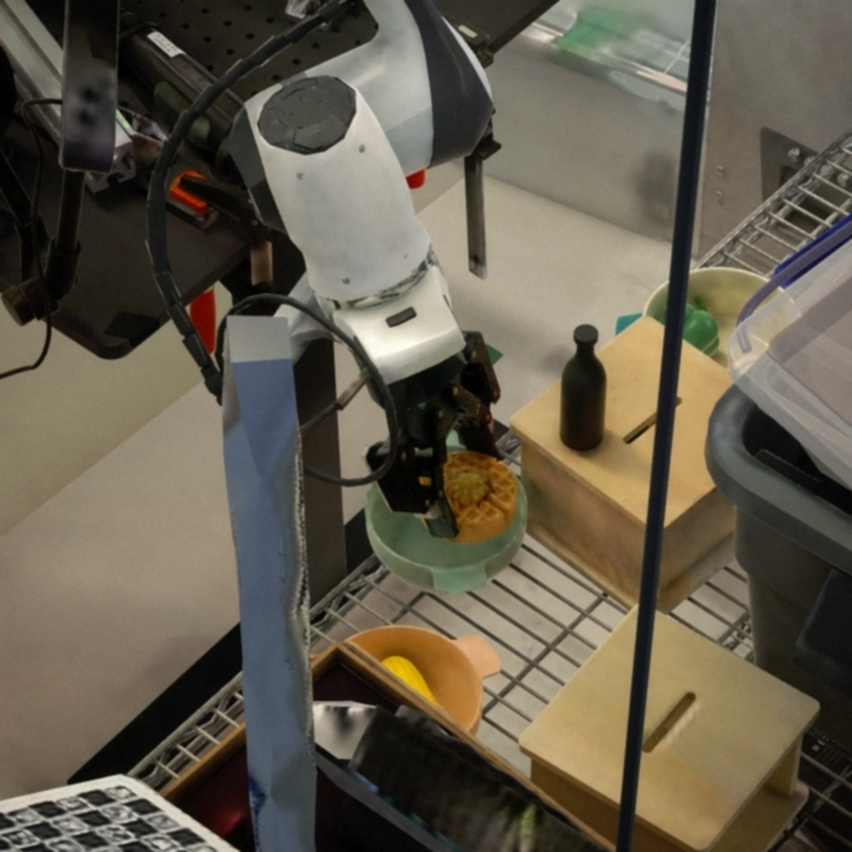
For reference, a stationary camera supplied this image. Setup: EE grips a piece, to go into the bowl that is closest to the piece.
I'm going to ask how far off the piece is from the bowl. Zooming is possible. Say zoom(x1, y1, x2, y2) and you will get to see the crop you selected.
zoom(250, 310, 620, 680)
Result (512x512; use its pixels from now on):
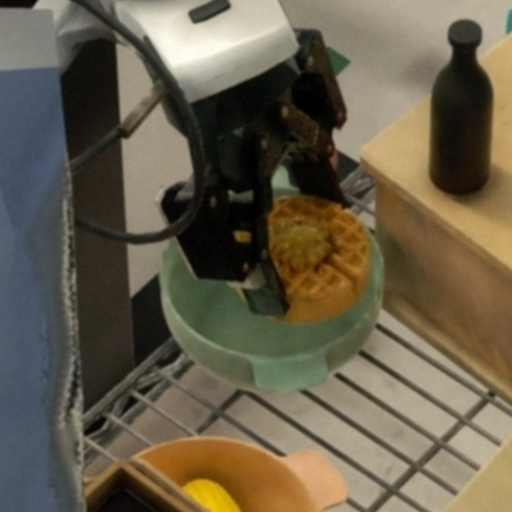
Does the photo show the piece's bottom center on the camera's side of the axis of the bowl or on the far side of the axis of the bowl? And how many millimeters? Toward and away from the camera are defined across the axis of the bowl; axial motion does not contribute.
camera's side, 1.9 mm
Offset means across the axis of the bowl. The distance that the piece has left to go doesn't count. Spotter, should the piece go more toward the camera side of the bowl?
No
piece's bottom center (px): (301, 272)
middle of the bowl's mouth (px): (271, 271)
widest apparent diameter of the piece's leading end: 135 px
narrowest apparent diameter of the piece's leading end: 105 px
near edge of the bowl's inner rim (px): (270, 356)
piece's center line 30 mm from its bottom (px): (302, 235)
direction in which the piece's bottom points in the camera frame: [-0.01, 0.66, 0.75]
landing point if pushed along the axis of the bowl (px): (301, 274)
